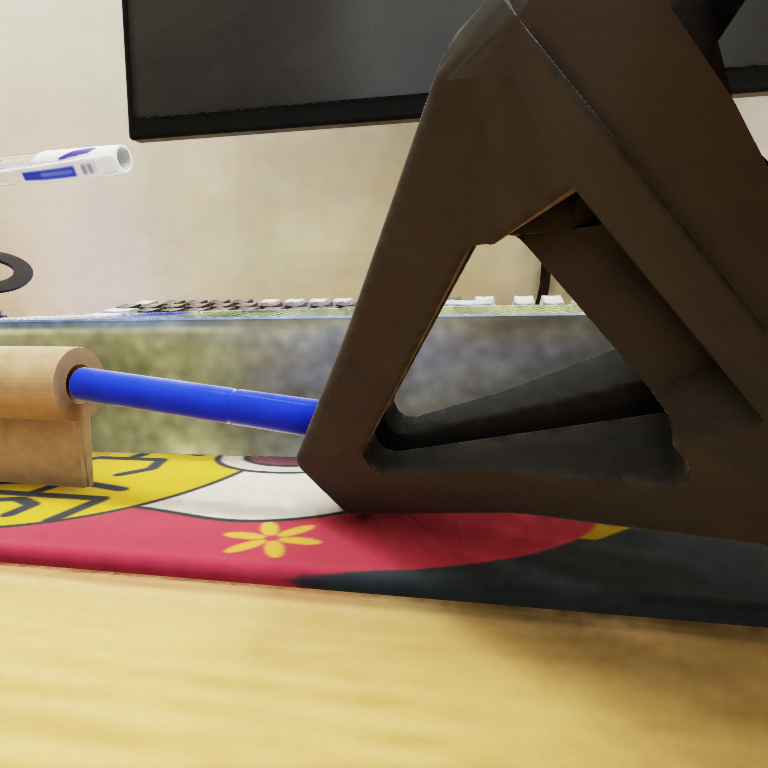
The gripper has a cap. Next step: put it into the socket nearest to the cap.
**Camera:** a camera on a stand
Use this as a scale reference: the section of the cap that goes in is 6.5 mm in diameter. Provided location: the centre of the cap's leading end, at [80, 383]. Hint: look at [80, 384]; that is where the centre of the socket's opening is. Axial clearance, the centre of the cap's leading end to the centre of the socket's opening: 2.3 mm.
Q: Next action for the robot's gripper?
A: Tilt the cap's rear end 6° up in the image, pivoting on its leading end. Move the cap 2.8 mm away from the camera. Then guide it straight in.
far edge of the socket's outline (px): [94, 384]
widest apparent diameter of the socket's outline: 40 px
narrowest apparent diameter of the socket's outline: 28 px
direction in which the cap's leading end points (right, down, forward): [-0.95, -0.12, 0.28]
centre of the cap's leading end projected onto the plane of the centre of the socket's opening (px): [70, 383]
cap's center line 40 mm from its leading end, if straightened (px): [266, 388]
